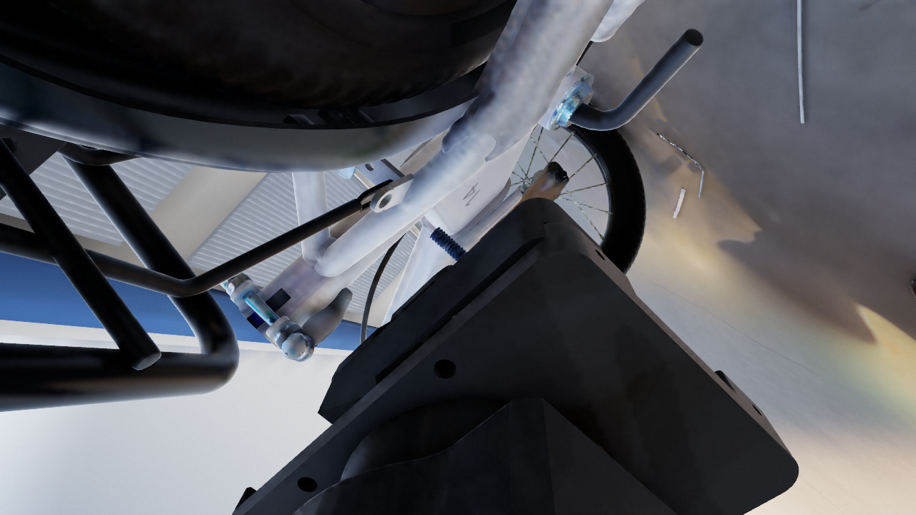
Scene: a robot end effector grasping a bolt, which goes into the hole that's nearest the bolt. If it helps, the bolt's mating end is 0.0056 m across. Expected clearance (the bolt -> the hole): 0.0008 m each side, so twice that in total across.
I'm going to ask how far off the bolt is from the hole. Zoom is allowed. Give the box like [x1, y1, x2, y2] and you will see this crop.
[350, 150, 510, 310]
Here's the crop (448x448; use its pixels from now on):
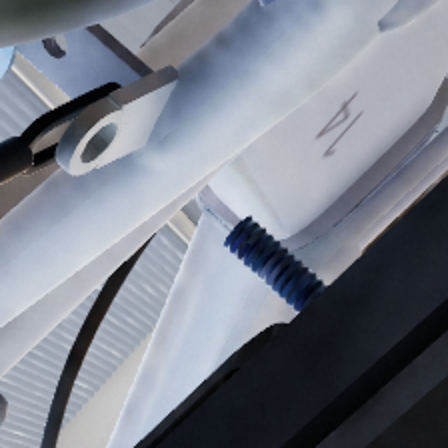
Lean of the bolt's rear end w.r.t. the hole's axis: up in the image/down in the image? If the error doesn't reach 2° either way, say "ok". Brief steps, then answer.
Leading end at (237, 231)
10 mm back along its center line: (291, 280)
If it were straight, that would be at (290, 280)
The difference has a component of 0.7 px up in the image
At about 7.49 px/mm, that's 0.7 / 7.49 = 0.1 mm
Its rear end leans asin(0.1 / 10) = 1° that way, so its leading end points down in the image
=> ok
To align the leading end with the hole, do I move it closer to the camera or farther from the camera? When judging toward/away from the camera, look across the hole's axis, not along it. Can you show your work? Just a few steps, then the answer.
Leading end at (237, 231), hole at (99, 143)
Gap along the axis ≈ 25.8 mm
Pushed straight in, it lands at (105, 109)
Its miss has a component of 18.3 px closer to the camera
Scale that way ≈ 2.69 px/mm
Offset = 18.3 / 2.69 = 6.8 mm
=> Farther
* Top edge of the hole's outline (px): (116, 124)
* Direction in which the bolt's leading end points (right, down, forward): [-0.73, -0.66, 0.18]
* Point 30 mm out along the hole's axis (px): (248, 282)
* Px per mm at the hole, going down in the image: 7.0
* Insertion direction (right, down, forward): [-0.72, -0.66, 0.20]
